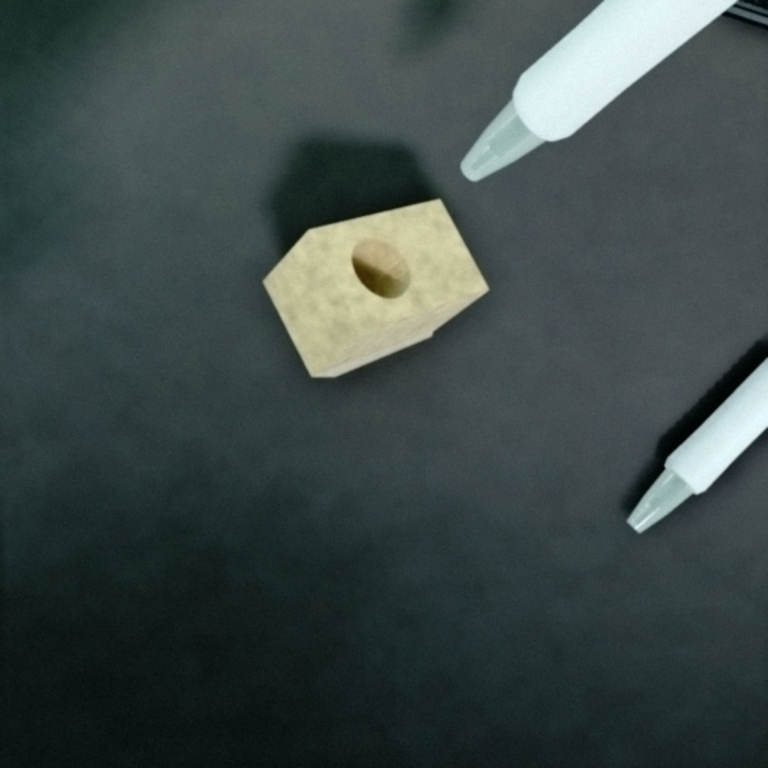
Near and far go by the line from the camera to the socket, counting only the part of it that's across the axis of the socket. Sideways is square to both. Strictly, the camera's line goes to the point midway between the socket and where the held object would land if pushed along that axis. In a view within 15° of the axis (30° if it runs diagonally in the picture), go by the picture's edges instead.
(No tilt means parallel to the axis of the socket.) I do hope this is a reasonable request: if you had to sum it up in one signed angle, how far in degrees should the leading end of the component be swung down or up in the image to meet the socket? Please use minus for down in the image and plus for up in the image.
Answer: -2°
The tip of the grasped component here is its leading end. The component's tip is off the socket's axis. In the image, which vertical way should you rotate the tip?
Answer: Down
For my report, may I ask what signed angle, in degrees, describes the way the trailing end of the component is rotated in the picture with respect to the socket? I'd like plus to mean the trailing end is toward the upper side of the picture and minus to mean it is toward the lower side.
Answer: -2°
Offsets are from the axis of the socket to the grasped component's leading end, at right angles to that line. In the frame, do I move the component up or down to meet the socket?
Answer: down
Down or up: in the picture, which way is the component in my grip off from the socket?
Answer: up
